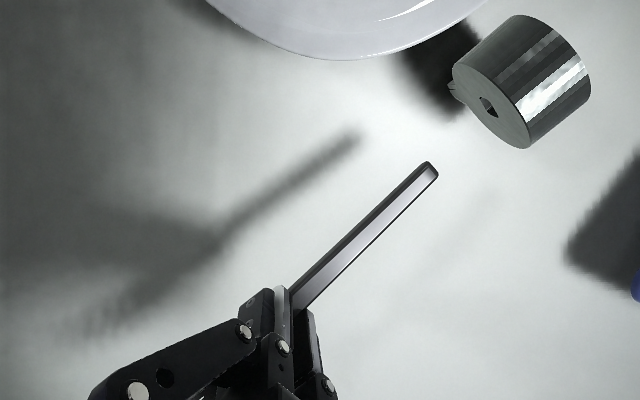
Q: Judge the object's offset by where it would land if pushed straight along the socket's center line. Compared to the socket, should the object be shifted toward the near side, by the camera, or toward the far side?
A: Toward the far side, 8 mm.
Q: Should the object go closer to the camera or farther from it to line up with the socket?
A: Farther
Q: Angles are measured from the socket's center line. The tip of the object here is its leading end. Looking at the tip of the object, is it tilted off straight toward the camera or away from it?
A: Away
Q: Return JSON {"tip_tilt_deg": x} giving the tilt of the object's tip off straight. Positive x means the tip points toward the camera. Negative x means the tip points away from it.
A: {"tip_tilt_deg": -9}
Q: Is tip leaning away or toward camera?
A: away
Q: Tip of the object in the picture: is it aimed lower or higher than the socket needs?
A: higher
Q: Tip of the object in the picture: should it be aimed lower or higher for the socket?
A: lower
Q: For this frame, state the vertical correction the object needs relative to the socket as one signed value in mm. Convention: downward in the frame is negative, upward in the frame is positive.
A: +5 mm
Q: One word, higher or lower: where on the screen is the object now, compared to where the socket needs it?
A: lower
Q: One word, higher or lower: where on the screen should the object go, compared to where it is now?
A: higher
